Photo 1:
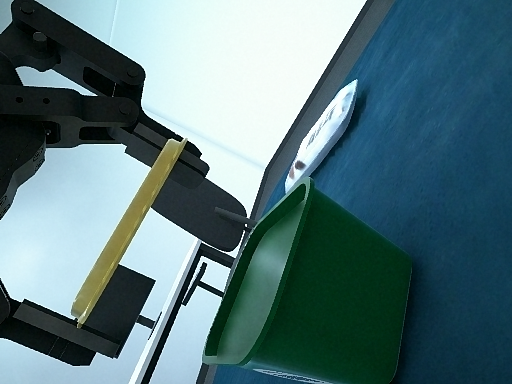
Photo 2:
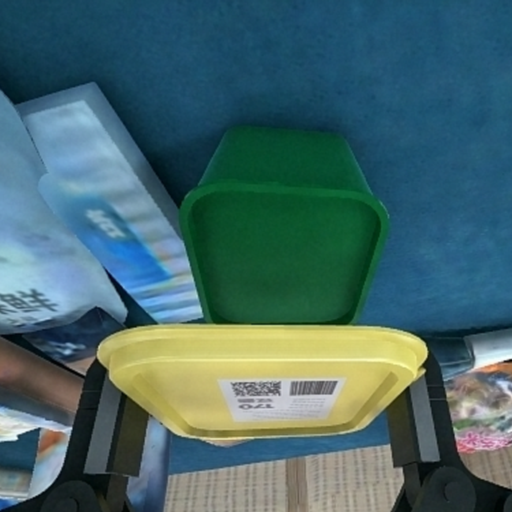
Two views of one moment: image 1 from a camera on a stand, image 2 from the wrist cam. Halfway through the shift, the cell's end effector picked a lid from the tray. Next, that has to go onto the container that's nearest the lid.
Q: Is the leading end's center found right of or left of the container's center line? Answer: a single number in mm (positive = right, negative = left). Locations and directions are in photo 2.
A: -4
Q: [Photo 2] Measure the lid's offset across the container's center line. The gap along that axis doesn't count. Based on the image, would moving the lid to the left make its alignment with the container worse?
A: Yes
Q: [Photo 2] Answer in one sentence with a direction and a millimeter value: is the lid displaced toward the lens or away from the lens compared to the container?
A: It is displaced 10 mm toward the lens.
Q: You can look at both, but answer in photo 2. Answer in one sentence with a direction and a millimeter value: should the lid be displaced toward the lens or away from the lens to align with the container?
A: It should be displaced 10 mm away from the lens.
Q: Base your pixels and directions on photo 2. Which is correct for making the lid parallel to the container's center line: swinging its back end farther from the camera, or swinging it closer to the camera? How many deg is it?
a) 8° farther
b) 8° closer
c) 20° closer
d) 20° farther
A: b
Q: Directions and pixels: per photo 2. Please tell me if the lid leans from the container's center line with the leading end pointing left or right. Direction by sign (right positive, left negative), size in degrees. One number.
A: -1
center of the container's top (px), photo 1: (250, 274)
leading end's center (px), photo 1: (131, 236)
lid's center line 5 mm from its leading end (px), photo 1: (120, 231)
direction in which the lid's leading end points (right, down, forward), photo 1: [0.84, 0.49, 0.23]
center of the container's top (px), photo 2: (285, 278)
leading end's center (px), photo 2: (272, 390)
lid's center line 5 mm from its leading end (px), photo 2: (272, 407)
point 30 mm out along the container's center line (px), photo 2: (284, 343)
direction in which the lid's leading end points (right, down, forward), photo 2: [-0.04, -0.85, 0.52]
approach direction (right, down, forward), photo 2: [-0.04, -0.77, 0.63]
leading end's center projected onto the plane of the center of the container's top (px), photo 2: (275, 262)
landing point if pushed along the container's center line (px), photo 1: (241, 286)
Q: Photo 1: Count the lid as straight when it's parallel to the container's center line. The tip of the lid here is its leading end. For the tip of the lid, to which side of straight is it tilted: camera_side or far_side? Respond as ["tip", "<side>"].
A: ["tip", "far_side"]
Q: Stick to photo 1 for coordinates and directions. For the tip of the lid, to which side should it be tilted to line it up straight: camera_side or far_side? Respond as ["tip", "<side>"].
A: ["tip", "camera_side"]
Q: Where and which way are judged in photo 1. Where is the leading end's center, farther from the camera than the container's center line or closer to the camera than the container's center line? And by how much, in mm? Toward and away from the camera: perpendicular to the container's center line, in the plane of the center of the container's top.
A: 8 mm farther
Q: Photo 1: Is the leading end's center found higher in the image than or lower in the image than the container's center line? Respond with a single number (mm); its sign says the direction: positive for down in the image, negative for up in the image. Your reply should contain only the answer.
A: 6
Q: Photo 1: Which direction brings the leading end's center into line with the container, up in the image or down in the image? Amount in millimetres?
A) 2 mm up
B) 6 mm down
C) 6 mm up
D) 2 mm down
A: C
